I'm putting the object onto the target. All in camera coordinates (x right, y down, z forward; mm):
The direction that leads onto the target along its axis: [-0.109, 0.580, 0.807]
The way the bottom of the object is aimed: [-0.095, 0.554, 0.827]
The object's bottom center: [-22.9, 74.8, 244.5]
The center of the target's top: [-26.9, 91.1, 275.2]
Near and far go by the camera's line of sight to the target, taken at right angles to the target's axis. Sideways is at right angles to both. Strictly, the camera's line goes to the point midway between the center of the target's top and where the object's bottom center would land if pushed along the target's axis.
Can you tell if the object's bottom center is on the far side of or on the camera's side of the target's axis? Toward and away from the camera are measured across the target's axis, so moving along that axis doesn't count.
Camera's side

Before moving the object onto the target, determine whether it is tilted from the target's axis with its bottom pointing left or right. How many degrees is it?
Right, 1°

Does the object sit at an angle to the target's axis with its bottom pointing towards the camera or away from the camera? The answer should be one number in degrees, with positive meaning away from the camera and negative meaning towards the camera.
2
